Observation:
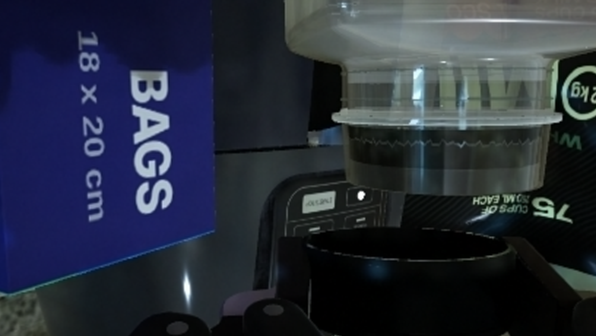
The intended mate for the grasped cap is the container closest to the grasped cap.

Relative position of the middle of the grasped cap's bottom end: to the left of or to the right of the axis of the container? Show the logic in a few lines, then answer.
Leading end at [403, 241], container at [440, 179]
Gap along the axis ≈ 16.3 mm
Pushed straight on, it lands at [404, 179]
Its miss has a component of 36.1 px left
Scale that way ≈ 3.97 px/mm
Offset = 36.1 / 3.97 = 9.1 mm
Answer: left
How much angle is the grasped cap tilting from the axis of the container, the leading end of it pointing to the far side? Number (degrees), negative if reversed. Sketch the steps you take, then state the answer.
Leading end at [403, 241]
10 mm back along its center line: [403, 279]
If it were straight, that would be at [403, 278]
The difference has a component of 0.9 px to the near side
At about 1.13 px/mm, that's 0.9 / 1.13 = 0.8 mm
Its tail end leans asin(0.8 / 10) = 5° that way, so its leading end points to the far side
Answer: 5
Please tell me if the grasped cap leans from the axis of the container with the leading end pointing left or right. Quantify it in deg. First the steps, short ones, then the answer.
Leading end at [403, 241]
10 mm back along its center line: [403, 279]
If it were straight, that would be at [403, 278]
The difference has a component of 0.1 px right
At about 3.87 px/mm, that's 0.1 / 3.87 = 0.0 mm
Its tail end leans asin(0.0 / 10) = 0° that way
Answer: 0°
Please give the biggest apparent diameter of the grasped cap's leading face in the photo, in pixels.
215 px
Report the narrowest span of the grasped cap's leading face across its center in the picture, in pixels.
34 px
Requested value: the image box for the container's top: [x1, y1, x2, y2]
[346, 168, 542, 195]
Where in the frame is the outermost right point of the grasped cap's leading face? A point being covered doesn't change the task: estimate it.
[514, 245]
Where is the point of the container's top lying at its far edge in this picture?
[438, 168]
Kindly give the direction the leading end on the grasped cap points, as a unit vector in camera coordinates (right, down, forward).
[0.01, -1.00, -0.04]
